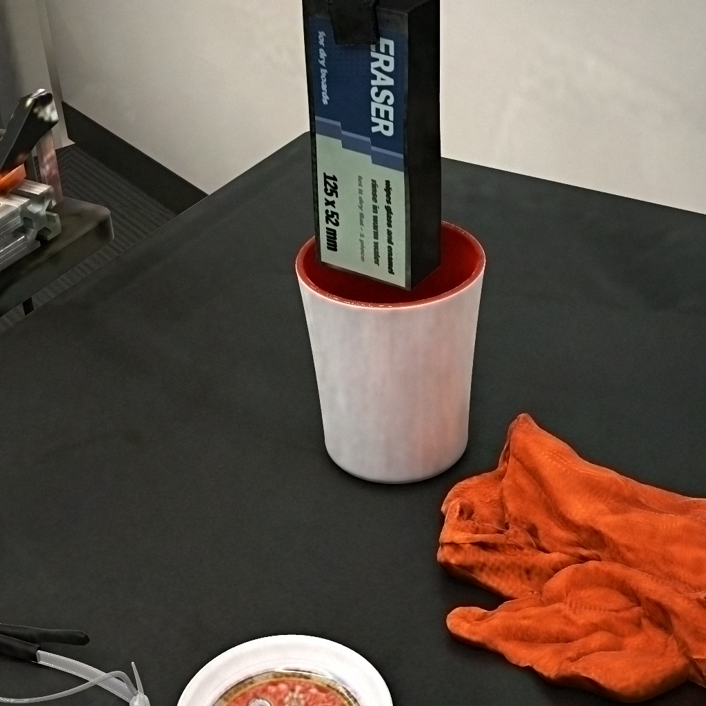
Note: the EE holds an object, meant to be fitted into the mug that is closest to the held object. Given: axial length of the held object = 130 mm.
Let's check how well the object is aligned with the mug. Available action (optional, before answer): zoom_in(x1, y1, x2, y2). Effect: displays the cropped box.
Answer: zoom_in(160, 30, 580, 450)
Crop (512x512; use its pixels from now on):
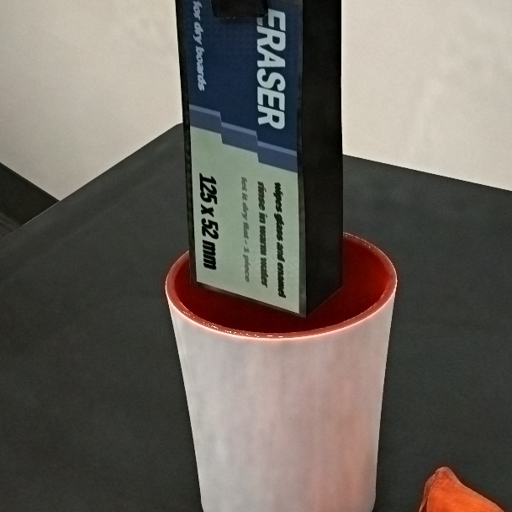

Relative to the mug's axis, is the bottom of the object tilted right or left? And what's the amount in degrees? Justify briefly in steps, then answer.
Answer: Bottom at [265, 285]
50 mm back along its center line: [261, 166]
If it were straight, that would be at [260, 166]
The difference has a component of 1.0 px right
At about 2.72 px/mm, that's 1.0 / 2.72 = 0.4 mm
Its back end leans asin(0.4 / 50) = 0° that way
Answer: 0°

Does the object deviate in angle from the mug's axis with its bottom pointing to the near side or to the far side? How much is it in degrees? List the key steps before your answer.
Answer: If it were straight, the object would be seen about 61° from end-on
It's seen about 60° from end-on
Its back end leans 61 - 60 = 1° to the near side, so its bottom points to the far side
Answer: far side, 1°

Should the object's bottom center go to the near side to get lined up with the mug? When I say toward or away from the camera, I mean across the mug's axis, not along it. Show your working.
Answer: Bottom at [265, 285], mug at [280, 276]
Gap along the axis ≈ 3.1 mm
Pushed straight in, it lands at [265, 292]
Its miss has a component of 15.1 px to the near side
Scale that way ≈ 1.27 px/mm
Offset = 15.1 / 1.27 = 11.9 mm
Answer: no

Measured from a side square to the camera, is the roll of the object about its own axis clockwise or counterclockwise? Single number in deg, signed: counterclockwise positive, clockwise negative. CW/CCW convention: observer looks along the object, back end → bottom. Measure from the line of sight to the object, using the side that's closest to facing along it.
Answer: -34

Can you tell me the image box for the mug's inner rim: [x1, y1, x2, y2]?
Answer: [173, 227, 387, 331]

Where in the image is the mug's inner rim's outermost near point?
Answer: [283, 332]

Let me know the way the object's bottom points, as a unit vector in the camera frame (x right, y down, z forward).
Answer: [0.04, 0.83, 0.55]
